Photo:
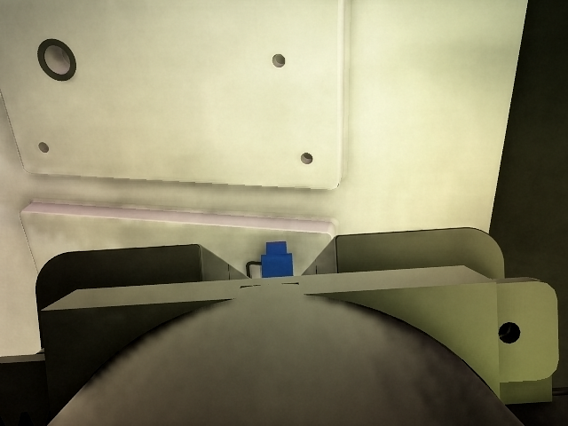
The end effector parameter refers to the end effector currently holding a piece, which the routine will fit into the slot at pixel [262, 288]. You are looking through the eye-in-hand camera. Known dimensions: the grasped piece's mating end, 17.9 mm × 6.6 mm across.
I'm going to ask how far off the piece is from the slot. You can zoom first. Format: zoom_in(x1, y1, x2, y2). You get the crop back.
zoom_in(180, 130, 390, 340)
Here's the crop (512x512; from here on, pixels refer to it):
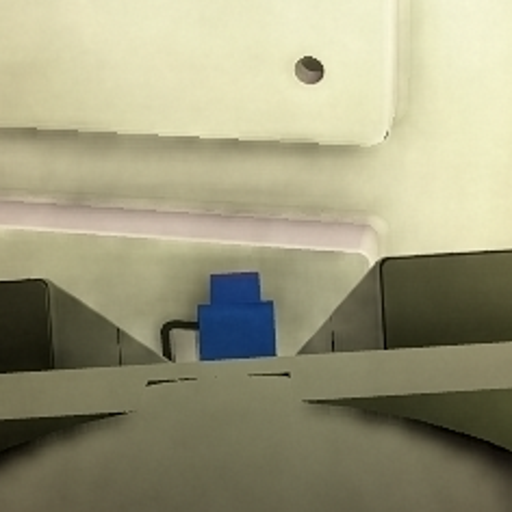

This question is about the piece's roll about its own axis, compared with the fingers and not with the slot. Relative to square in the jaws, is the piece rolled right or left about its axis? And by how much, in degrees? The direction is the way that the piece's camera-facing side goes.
Right, 1°

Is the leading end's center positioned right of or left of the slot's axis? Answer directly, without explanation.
Right

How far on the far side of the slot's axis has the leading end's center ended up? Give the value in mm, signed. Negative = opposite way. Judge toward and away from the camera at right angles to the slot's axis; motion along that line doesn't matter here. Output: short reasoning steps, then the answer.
Leading end at [237, 328], slot at [202, 387]
Gap along the axis ≈ 4.7 mm
Pushed straight in, it lands at [244, 309]
Its miss has a component of 88.3 px towards the camera
Scale that way ≈ 5.55 px/mm
Offset = 88.3 / 5.55 = 15.9 mm
So: -15.9

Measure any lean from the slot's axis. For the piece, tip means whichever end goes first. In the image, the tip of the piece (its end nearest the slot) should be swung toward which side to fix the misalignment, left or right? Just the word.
right

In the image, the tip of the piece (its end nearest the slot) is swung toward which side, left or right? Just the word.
left

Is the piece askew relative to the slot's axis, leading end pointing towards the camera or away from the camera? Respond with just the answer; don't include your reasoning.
Away

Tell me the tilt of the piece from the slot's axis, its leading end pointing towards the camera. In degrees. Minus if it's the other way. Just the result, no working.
-5
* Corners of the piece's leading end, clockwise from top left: [209, 274], [259, 271], [264, 380], [217, 383]
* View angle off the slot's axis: 40°
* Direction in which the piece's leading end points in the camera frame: [-0.04, -0.47, 0.88]
